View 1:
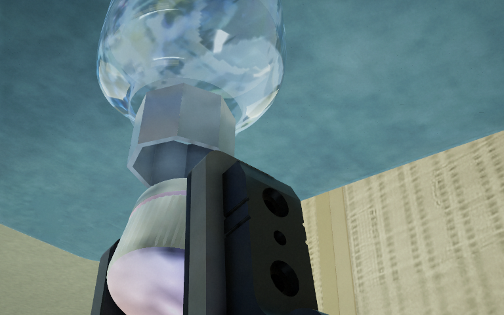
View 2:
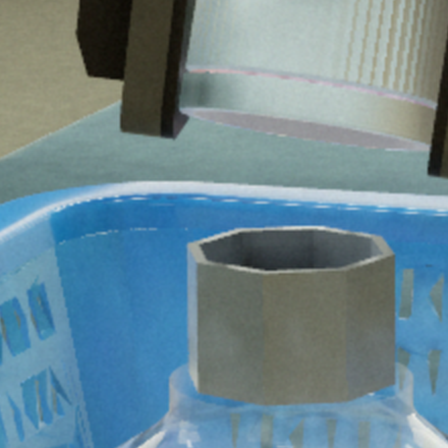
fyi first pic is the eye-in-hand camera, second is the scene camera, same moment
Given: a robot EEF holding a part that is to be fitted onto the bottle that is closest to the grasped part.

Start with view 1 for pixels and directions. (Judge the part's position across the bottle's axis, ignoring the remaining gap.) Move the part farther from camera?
No
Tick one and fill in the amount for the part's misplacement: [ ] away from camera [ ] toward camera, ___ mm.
Away from camera, 0.6 mm
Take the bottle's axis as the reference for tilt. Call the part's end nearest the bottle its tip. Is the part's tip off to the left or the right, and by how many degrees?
The right, 10°
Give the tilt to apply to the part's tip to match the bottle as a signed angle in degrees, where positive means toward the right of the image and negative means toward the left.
-10°
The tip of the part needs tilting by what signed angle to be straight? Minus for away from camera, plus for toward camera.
+15°
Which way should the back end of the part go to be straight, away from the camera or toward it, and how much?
Away from the camera, 15 degrees.
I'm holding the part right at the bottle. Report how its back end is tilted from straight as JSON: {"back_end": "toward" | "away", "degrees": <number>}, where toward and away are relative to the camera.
{"back_end": "toward", "degrees": 15}
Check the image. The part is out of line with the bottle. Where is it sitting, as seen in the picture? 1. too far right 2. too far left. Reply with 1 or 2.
1
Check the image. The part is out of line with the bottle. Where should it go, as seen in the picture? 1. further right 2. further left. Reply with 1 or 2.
2
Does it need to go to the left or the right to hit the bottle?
left
